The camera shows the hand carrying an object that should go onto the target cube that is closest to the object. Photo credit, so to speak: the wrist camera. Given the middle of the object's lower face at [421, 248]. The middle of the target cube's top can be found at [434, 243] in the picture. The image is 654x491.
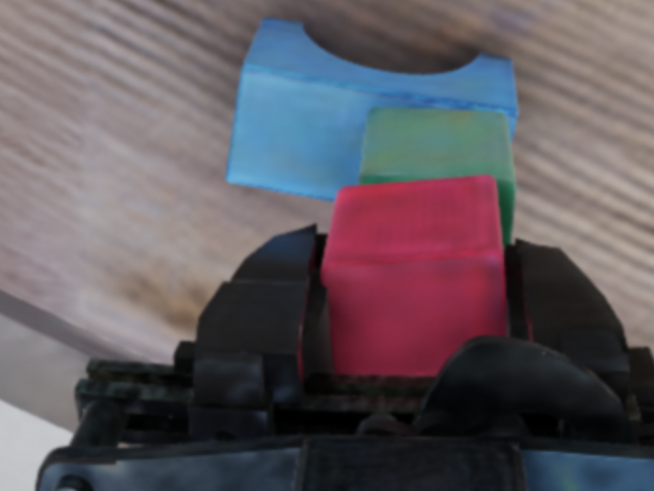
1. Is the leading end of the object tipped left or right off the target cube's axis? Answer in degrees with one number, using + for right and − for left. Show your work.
Leading end at [421, 248]
20 mm back along its center line: [420, 305]
If it were straight, that would be at [418, 311]
The difference has a component of 1.4 px right
At about 5.82 px/mm, that's 1.4 / 5.82 = 0.2 mm
Its back end leans asin(0.2 / 20) = 1° that way, so its leading end points left
So: -1
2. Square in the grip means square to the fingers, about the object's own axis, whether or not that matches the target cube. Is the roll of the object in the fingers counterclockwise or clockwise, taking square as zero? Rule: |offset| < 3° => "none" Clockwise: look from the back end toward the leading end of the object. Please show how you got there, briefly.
Across its leading end, its midline runs from [343, 253] to [499, 243]
Square in the fingers, that would run from [342, 246] to [499, 249]
So it's rolled about 5° counterclockwise
So: counterclockwise
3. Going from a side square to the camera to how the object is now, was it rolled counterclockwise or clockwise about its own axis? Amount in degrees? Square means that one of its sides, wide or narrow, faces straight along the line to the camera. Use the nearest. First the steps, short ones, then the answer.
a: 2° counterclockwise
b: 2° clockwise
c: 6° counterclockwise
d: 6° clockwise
Across its leading end, its midline runs from [343, 253] to [499, 243]
Square to the camera, that would run from [342, 246] to [499, 250]
So it's rolled about 6° counterclockwise
So: c
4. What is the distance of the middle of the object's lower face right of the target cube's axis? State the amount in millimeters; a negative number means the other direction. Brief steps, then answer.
Leading end at [421, 248], target cube at [434, 243]
Gap along the axis ≈ 1.6 mm
Pushed straight on, it lands at [421, 244]
Its miss has a component of 13.1 px left
Scale that way ≈ 5.27 px/mm
Offset = 13.1 / 5.27 = 2.5 mm
So: -2.5
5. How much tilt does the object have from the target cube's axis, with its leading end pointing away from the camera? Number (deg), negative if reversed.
4
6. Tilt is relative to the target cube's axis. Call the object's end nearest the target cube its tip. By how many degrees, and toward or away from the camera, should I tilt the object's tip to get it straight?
4 degrees, toward the camera.
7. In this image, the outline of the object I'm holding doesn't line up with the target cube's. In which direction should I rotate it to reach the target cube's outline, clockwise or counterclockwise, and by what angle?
Clockwise, 6°.
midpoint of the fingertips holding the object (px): [420, 283]
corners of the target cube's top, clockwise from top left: [356, 173], [518, 179], [507, 308], [356, 302]
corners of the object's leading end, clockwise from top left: [334, 181], [495, 171], [503, 310], [352, 319]
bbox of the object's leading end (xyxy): [334, 171, 503, 319]
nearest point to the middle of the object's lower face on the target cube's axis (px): [434, 248]
